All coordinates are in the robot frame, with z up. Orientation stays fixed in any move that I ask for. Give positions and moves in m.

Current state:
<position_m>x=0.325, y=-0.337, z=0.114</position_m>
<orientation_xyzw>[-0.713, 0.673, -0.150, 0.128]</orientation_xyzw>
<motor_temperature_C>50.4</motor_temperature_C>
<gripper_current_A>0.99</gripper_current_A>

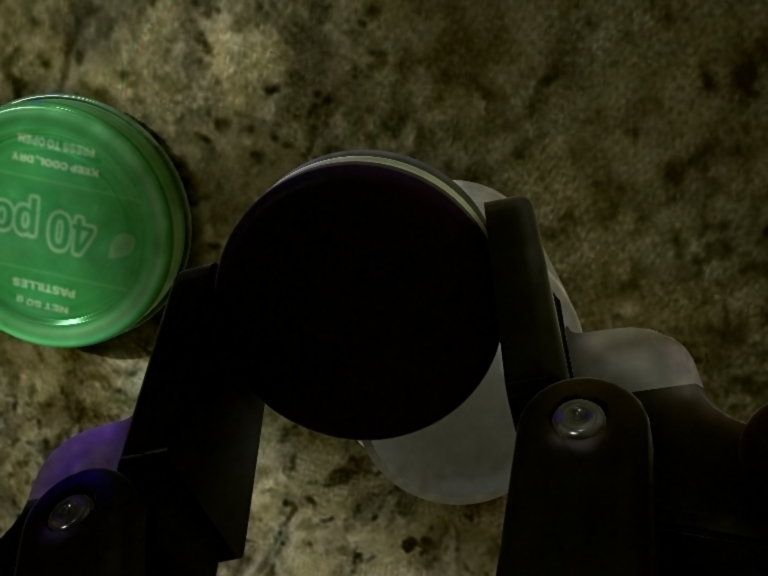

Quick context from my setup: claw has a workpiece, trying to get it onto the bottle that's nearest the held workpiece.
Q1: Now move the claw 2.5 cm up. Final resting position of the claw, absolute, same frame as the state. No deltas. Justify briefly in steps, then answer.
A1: Now at x=0.325, y=-0.337, z=0.114
Move by x=0.000, y=0.000, z=0.025
x: 0.325 + 0.000 = 0.325
y: -0.337 + 0.000 = -0.337
z: 0.114 + 0.025 = 0.139
=> x=0.325, y=-0.337, z=0.139

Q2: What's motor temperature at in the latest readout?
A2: 50.4 C
